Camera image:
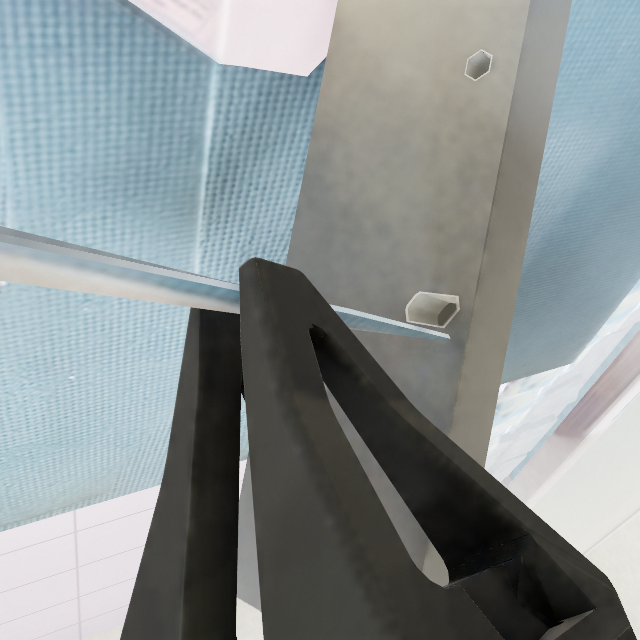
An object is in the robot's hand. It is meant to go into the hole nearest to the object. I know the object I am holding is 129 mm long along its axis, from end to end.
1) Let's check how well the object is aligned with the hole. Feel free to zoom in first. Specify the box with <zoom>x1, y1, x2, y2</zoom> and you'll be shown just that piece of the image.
<zoom>350, 240, 540, 430</zoom>
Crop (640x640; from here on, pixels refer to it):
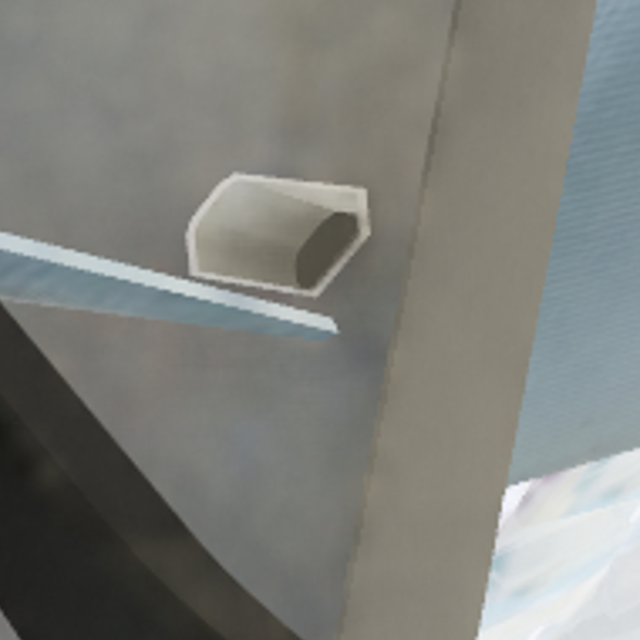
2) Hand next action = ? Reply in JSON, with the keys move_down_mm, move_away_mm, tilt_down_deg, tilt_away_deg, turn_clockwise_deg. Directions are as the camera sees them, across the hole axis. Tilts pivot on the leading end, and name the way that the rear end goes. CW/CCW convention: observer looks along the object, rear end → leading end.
{"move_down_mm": -6.6, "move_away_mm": 6.9, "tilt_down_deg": -1, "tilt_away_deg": 6, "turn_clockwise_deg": 0}
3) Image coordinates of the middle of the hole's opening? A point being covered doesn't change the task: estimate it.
(275, 234)
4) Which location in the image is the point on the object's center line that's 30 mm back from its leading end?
(87, 284)
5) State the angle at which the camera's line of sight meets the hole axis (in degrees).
33.4 degrees
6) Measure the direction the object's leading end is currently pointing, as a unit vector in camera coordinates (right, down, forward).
[0.58, 0.11, 0.80]
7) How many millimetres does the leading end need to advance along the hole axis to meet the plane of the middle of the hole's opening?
5.5 mm
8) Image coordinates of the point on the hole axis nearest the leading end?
(239, 223)
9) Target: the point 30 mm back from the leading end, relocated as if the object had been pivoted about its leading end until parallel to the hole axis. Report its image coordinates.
(56, 265)
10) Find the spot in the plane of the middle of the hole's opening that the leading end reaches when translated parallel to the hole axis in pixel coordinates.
(322, 332)
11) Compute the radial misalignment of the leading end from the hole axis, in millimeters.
9.5 mm
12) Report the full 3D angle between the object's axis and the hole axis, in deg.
5.7 degrees
